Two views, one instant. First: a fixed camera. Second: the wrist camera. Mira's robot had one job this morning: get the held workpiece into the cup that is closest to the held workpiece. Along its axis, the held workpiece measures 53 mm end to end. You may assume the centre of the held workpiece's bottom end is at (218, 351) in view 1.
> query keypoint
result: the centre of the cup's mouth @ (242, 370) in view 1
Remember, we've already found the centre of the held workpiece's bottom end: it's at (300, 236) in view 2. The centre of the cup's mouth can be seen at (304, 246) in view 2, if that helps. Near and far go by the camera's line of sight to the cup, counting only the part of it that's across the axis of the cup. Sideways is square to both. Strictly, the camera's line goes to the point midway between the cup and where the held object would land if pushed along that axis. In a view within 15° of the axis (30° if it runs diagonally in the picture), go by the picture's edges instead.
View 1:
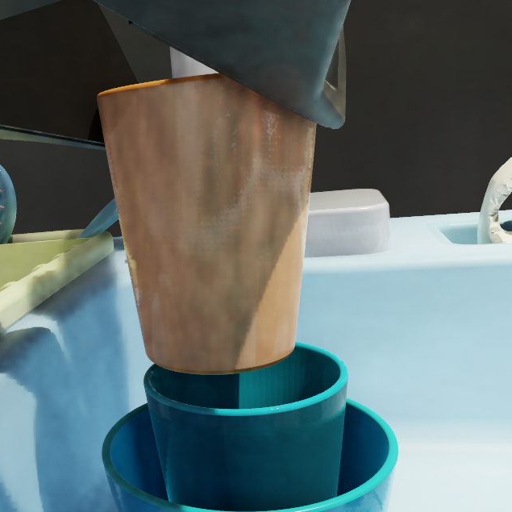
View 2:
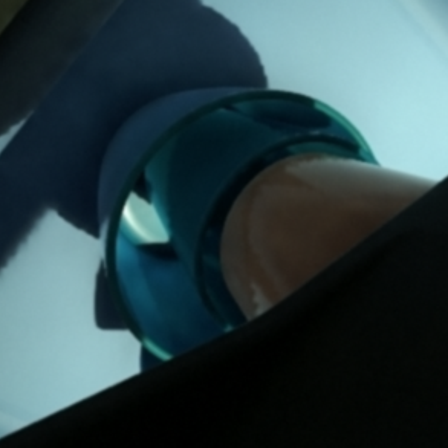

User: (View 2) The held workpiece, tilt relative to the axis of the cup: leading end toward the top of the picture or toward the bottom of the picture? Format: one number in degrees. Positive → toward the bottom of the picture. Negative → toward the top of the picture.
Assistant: 1
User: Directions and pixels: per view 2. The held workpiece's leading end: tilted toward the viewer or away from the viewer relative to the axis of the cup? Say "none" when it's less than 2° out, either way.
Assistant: none
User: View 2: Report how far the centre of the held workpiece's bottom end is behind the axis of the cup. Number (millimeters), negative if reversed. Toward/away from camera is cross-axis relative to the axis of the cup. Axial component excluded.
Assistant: -4.7
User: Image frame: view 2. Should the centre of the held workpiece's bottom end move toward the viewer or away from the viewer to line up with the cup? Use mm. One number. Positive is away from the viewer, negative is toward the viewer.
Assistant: 4.7
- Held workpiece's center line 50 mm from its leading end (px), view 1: (206, 98)
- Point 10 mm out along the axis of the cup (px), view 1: (239, 323)
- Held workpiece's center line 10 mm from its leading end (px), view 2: (330, 258)
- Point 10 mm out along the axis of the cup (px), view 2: (332, 267)
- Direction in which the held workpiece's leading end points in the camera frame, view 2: [-0.50, -0.26, 0.83]
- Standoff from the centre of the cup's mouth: 3.9 mm
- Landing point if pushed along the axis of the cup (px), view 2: (290, 229)
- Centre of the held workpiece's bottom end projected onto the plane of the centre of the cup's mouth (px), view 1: (220, 368)
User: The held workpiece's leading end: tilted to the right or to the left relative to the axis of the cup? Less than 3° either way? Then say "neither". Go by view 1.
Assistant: neither
